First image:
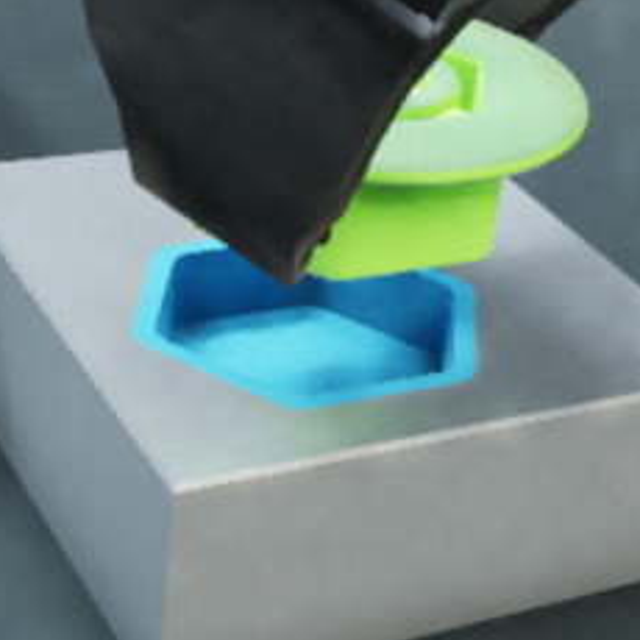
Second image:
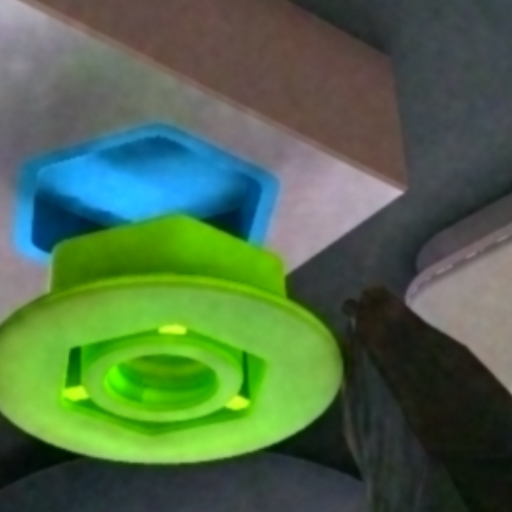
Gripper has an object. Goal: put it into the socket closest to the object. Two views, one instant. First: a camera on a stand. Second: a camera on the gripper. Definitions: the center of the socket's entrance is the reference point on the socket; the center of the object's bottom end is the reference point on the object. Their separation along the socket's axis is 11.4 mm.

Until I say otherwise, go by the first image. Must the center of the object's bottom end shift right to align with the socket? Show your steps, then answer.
Leading end at [342, 207], socket at [309, 310]
Gap along the axis ≈ 11.4 mm
Pushed straight in, it lands at [328, 328]
Its miss has a component of 20.2 px right
Scale that way ≈ 11.83 px/mm
Offset = 20.2 / 11.83 = 1.7 mm
Answer: no

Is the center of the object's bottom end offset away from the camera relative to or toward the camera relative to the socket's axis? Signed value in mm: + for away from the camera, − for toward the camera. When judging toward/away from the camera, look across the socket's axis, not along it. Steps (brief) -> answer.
The first image: leading end at [342, 207], socket at [309, 310]
The second image: leading end at [162, 285], socket at [144, 215]
Let g be the gap along the axis, d the offset away from the first image's camera, and s the offset to the right in the first image
s ≈ 1.7 mm
In the first image it looks 8.6 mm out along the axis: 0.88 g + 0.48 d = 8.6
In the second image it looks 1.9 mm across the axis (right is positive): -0.91 d - 0.41 s = 1.9
Solving: g = 11.3 mm, d = -2.9 mm
Answer: -2.9

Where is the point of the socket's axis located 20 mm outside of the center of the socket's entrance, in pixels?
[333, 93]

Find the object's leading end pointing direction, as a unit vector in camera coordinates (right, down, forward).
[-0.12, 0.87, 0.47]

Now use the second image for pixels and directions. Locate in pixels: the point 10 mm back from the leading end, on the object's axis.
[162, 367]

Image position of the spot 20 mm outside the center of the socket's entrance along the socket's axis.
[144, 369]

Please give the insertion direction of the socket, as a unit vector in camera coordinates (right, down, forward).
[-0.01, -0.80, 0.60]

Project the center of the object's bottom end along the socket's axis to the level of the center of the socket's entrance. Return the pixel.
[161, 200]

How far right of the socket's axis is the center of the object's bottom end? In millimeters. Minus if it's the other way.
+1.9

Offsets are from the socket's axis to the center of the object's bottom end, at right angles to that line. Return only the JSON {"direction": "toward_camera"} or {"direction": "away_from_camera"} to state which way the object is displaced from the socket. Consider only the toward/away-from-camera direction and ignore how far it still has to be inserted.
{"direction": "toward_camera"}

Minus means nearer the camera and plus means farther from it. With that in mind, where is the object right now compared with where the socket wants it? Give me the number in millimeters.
-2.7 mm
